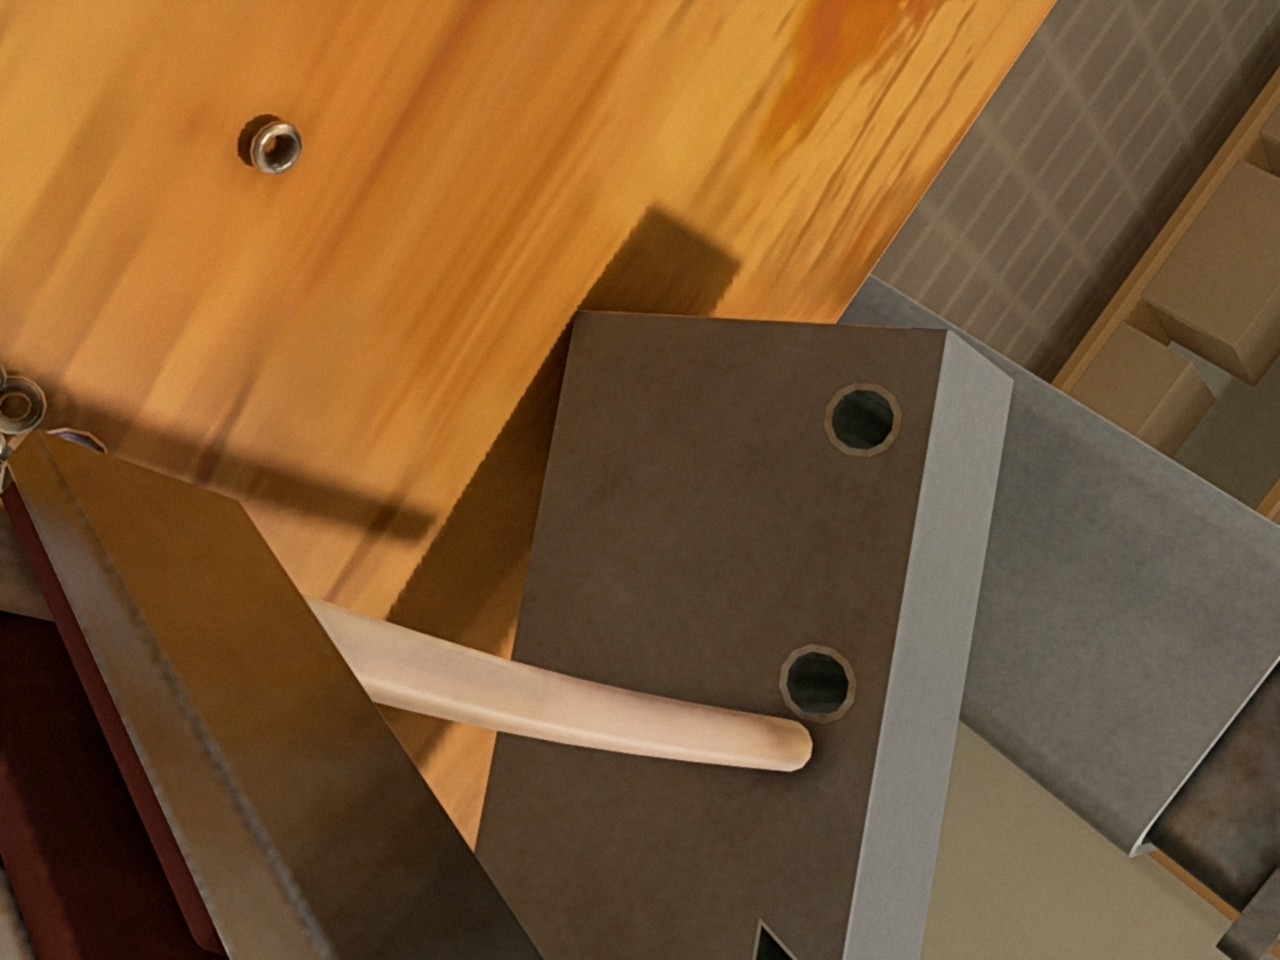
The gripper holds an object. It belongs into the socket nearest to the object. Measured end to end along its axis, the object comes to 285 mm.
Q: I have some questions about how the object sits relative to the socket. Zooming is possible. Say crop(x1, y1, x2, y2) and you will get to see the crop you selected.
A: crop(600, 600, 890, 890)
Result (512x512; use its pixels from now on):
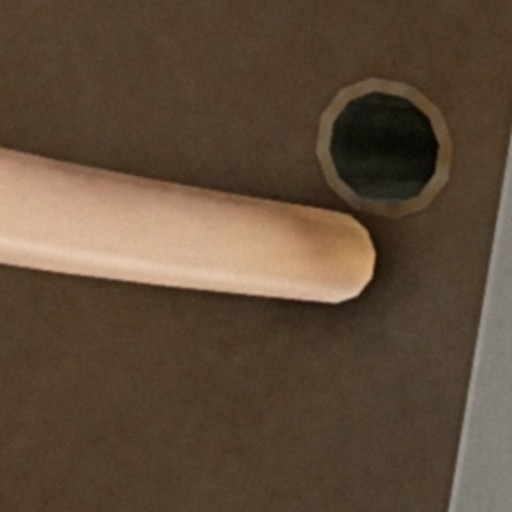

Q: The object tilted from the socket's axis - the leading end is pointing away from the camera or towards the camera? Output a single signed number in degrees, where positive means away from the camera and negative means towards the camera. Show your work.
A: If it were straight, the object would be seen about 25° from end-on
It's seen about 24° from end-on
Its tail end leans 25 - 24 = 1° towards the camera, so its leading end points away from the camera
=> 1

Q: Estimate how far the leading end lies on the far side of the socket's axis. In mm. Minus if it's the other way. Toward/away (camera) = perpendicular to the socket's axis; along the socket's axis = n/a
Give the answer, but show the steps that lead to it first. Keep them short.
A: Leading end at [333, 256], socket at [383, 147]
Gap along the axis ≈ 3.9 mm
Pushed straight in, it lands at [350, 256]
Its miss has a component of 30.4 px away from the camera
Scale that way ≈ 9.35 px/mm
Offset = 30.4 / 9.35 = 3.3 mm
=> 3.3

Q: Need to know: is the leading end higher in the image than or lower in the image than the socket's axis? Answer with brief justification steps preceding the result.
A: Leading end at [333, 256], socket at [383, 147]
Gap along the axis ≈ 3.9 mm
Pushed straight in, it lands at [350, 256]
Its miss has a component of 110.2 px down in the image
Scale that way ≈ 10.3 px/mm
Offset = 110.2 / 10.3 = 10.7 mm
=> Lower

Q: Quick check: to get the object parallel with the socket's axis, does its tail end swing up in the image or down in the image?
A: Down
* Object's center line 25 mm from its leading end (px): [218, 241]
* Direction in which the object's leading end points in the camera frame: [0.50, 0.22, 0.84]
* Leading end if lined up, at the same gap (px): [367, 146]
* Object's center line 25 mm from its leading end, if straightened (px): [214, 256]
